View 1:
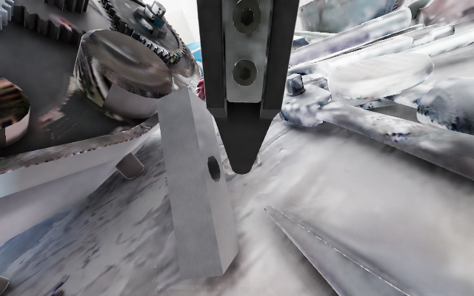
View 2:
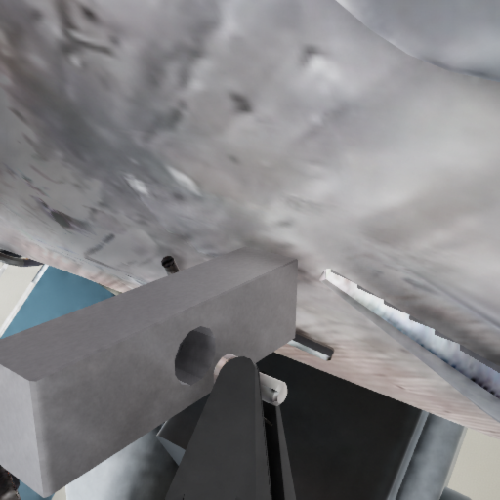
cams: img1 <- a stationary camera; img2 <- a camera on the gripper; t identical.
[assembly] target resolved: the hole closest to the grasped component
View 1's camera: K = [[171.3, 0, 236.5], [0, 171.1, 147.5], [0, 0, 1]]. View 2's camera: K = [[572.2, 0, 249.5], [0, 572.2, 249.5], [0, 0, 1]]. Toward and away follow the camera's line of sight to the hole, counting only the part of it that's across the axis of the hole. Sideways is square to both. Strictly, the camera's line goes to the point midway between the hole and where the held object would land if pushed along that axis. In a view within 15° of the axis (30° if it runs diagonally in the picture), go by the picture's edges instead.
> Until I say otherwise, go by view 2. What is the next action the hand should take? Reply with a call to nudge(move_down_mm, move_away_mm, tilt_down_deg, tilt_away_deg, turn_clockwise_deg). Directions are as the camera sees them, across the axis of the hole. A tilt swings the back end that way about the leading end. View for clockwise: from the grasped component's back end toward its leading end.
nudge(-0.6, -1.7, 0, -1, 0)
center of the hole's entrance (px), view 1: [214, 168]
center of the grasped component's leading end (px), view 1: [225, 167]
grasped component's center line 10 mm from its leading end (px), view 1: [246, 161]
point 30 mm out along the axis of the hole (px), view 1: [277, 150]
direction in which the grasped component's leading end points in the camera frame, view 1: [-0.93, 0.27, 0.26]
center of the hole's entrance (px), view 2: [195, 355]
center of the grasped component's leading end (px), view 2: [219, 368]
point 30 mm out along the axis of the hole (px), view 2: [315, 404]
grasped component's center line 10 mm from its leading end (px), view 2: [258, 385]
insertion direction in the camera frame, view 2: [-0.79, -0.19, 0.58]
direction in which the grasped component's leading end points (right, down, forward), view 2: [-0.80, -0.20, 0.57]
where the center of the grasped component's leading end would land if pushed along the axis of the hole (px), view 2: [199, 360]
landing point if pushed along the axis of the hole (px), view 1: [213, 170]

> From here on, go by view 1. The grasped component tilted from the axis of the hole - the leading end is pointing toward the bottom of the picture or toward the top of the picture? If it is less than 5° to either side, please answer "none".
none
